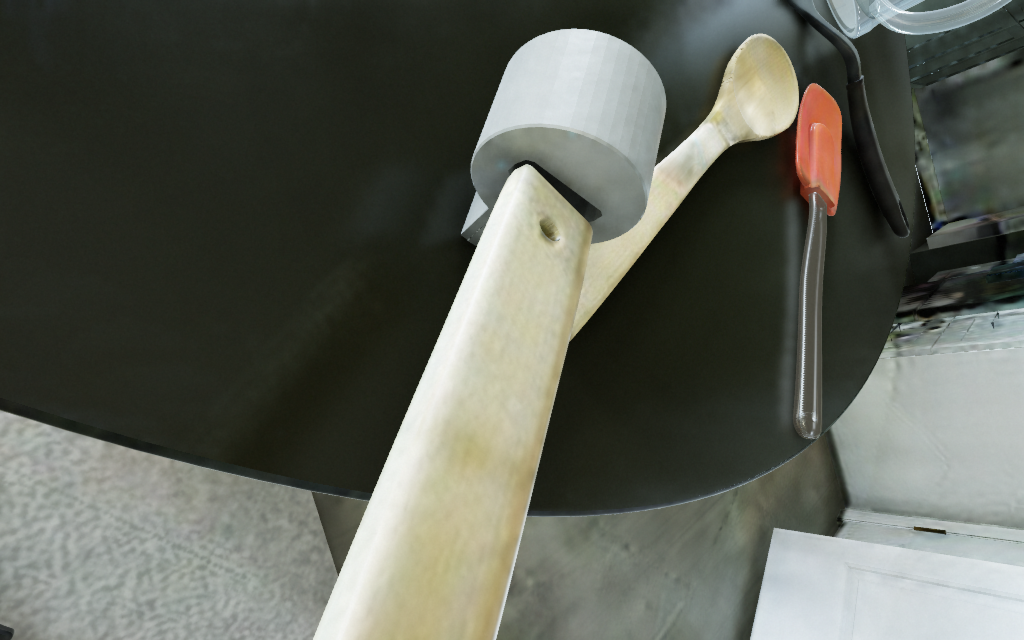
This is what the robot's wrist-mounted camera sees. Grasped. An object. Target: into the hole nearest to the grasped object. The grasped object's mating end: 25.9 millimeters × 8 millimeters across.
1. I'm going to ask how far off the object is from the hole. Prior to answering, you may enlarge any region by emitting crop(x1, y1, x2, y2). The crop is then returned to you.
crop(340, 70, 910, 640)
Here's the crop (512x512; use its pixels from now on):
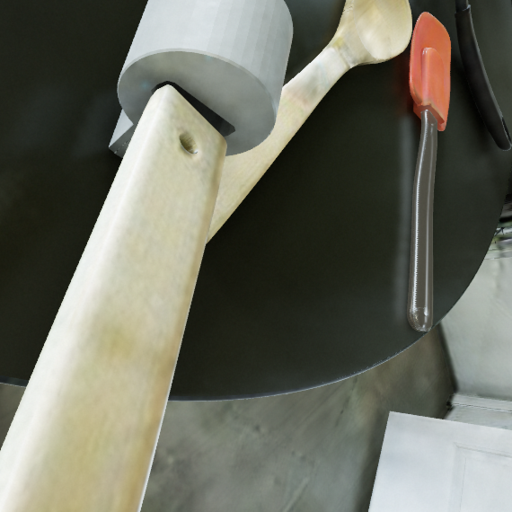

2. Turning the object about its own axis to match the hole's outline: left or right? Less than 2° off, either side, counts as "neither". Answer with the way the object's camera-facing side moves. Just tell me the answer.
neither

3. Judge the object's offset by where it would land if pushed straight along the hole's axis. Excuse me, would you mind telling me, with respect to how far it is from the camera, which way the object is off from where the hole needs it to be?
Too near the camera

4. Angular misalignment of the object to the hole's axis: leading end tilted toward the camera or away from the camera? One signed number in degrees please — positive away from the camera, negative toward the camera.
17.9

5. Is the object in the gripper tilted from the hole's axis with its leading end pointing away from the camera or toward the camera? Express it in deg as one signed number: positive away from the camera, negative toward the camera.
17.9
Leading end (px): (191, 116)
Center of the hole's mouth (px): (193, 111)
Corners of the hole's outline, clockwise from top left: (147, 91), (167, 76), (239, 130), (216, 140)
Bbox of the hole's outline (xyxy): [147, 76, 239, 140]
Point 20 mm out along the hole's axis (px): (177, 168)
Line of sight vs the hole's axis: 53.2°
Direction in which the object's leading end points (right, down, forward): [0.25, -0.72, 0.65]
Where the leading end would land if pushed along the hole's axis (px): (195, 102)
